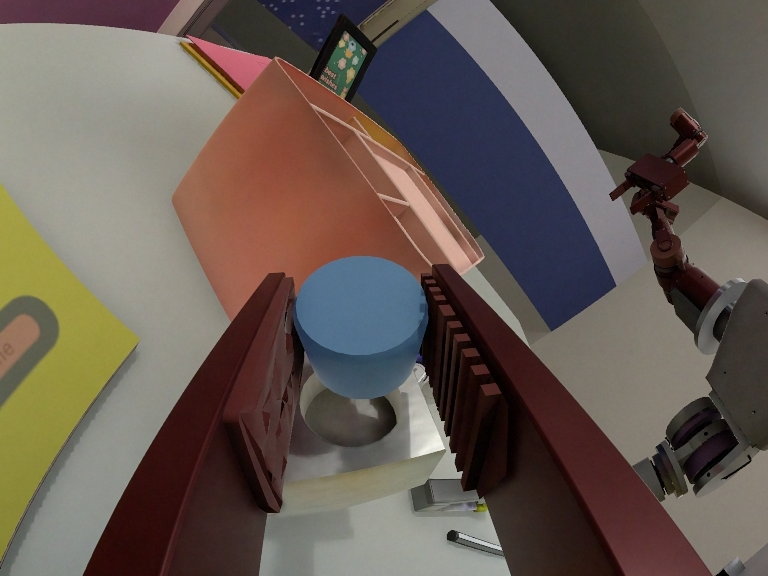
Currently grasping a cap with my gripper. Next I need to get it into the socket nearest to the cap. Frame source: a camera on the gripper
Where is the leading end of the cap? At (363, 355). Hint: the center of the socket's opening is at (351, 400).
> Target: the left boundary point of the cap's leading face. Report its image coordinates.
(312, 353)
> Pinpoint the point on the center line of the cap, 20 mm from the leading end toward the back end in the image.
(360, 302)
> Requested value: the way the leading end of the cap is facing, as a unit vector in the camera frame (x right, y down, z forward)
[-0.02, 0.68, 0.73]
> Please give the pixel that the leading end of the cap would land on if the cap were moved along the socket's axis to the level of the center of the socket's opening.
(361, 386)
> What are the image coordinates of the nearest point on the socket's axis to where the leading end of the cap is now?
(351, 369)
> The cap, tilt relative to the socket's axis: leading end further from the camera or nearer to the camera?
further
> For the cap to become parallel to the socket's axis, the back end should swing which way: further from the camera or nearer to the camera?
further
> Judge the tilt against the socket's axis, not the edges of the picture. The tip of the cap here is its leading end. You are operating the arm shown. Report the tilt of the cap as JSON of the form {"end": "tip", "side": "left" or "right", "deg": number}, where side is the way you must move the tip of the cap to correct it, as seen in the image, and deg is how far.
{"end": "tip", "side": "left", "deg": 4}
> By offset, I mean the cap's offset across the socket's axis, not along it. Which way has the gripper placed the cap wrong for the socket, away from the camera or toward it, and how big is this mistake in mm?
Away from the camera, 4.6 mm.
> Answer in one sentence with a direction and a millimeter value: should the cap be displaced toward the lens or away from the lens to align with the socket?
It should be displaced 4.6 mm toward the lens.
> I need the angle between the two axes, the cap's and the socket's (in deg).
7°
